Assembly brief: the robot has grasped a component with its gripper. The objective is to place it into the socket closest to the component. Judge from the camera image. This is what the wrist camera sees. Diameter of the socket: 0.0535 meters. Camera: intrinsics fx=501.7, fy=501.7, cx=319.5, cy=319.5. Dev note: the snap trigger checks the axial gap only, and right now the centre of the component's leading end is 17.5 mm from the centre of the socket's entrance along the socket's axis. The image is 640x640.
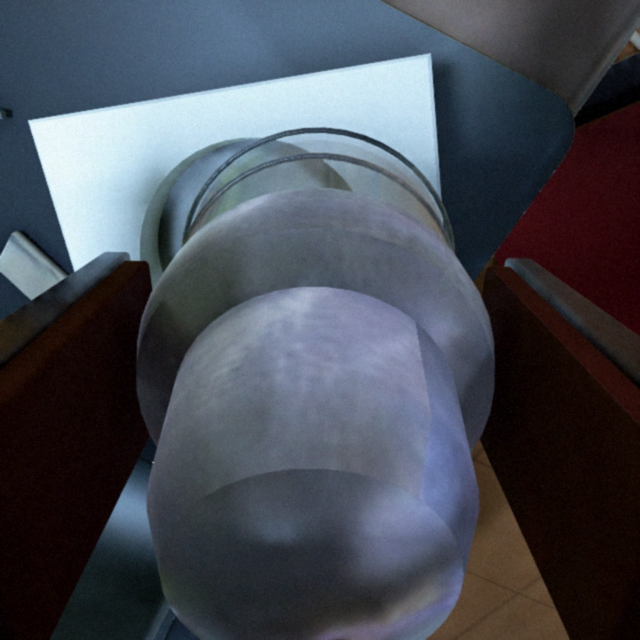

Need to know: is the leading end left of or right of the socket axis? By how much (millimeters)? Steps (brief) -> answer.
Leading end at [317, 270], socket at [256, 261]
Gap along the axis ≈ 17.5 mm
Pushed straight in, it lands at [319, 253]
Its miss has a component of 62.5 px right
Scale that way ≈ 4.38 px/mm
Offset = 62.5 / 4.38 = 14.3 mm
So: 14.3 mm right

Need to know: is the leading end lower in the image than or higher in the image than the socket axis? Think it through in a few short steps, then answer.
Leading end at [317, 270], socket at [256, 261]
Gap along the axis ≈ 17.5 mm
Pushed straight in, it lands at [319, 253]
Its miss has a component of 8.4 px up in the image
Scale that way ≈ 4.33 px/mm
Offset = 8.4 / 4.33 = 1.9 mm
So: Higher

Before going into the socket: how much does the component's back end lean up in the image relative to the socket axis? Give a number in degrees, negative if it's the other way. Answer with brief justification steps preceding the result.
Leading end at [317, 270]
50 mm back along its center line: [314, 437]
If it were straight, that would be at [309, 380]
The difference has a component of 59.4 px down in the image
At about 8.74 px/mm, that's 59.4 / 8.74 = 6.8 mm
Its back end leans asin(6.8 / 50) = 8° that way, so its leading end points up in the image
So: -8

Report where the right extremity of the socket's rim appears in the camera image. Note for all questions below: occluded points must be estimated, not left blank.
[374, 262]

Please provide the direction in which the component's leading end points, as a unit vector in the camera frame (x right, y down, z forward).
[0.00, -0.44, 0.90]

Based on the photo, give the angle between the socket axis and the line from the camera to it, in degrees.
14
